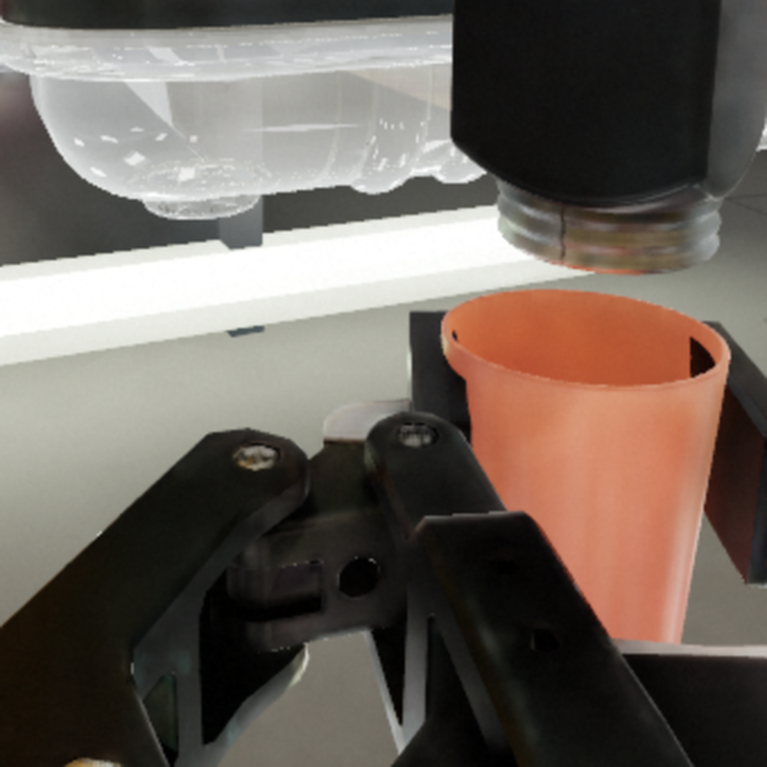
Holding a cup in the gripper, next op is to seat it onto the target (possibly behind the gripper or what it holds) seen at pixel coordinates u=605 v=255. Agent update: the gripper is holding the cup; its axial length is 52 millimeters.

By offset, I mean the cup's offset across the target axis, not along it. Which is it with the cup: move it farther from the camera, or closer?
Move it farther from the camera, 2 mm.
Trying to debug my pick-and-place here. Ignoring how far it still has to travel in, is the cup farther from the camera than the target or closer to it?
Closer
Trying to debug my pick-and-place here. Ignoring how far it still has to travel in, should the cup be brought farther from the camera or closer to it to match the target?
Farther
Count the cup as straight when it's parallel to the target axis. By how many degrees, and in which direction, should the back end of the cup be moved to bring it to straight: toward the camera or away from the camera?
4°, away from the camera
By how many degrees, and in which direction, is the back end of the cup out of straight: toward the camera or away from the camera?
4°, toward the camera
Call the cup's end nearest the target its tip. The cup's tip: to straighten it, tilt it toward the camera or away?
Toward, by 4°.
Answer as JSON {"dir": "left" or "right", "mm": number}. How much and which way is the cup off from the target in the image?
{"dir": "left", "mm": 3}
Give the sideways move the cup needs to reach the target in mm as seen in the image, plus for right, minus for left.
+3 mm
